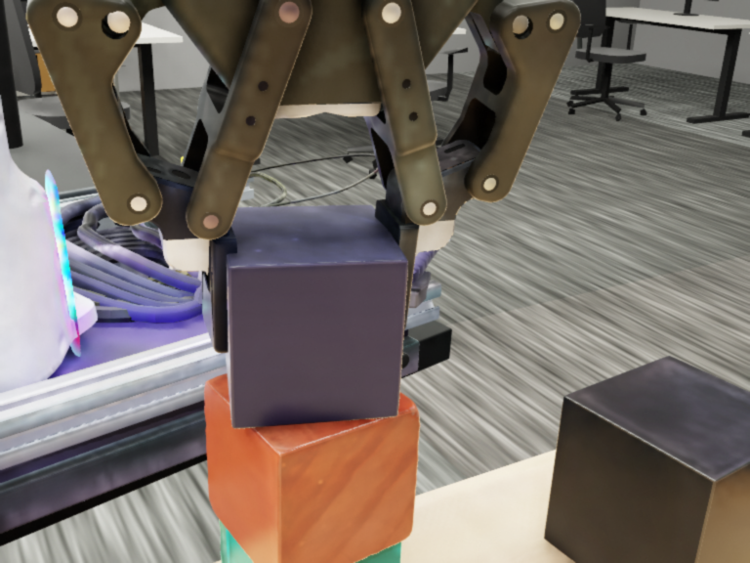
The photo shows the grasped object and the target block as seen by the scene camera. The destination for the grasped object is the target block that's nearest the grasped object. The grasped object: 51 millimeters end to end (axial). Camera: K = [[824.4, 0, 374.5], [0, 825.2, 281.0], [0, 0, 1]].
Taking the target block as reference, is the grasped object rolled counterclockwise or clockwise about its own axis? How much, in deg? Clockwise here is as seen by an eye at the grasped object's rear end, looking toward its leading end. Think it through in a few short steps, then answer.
Across its leading end, its midline runs from (227, 386) to (381, 376)
Matched to the target block, that would run from (236, 402) to (369, 362)
So it's rolled about 24° clockwise
Final answer: clockwise, 24 deg
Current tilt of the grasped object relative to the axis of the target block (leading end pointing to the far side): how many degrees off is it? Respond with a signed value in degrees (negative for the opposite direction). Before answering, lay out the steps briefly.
If it were straight, the grasped object would be seen about 61° from end-on
It's seen about 60° from end-on
Its rear end leans 61 - 60 = 1° to the near side, so its leading end points to the far side
Final answer: 1
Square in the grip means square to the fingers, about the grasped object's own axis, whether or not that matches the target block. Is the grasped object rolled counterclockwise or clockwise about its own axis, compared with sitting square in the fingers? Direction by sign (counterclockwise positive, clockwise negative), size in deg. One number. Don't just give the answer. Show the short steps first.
Across its leading end, its midline runs from (227, 386) to (381, 376)
Square in the fingers, that would run from (229, 391) to (378, 371)
So it's rolled about 7° clockwise
Final answer: -7
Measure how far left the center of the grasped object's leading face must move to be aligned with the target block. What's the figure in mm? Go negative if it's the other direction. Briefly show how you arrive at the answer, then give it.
Leading end at (306, 381), target block at (309, 391)
Gap along the axis ≈ 0.9 mm
Pushed straight on, it lands at (306, 383)
Its miss has a component of 3.9 px left
Scale that way ≈ 3.17 px/mm
Offset = 3.9 / 3.17 = 1.2 mm
Final answer: -1.2
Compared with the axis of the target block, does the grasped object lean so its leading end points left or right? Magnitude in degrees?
left, 1 deg
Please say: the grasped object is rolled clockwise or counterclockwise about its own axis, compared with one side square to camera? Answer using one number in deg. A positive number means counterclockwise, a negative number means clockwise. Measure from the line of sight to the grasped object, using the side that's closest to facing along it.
8
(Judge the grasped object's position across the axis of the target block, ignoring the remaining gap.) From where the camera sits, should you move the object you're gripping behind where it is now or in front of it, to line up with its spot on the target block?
In front
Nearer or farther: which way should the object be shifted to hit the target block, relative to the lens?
Nearer
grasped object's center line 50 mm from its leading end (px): (308, 233)
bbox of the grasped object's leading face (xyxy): [224, 341, 399, 430]
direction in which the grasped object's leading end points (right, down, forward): [-0.05, 0.92, 0.39]
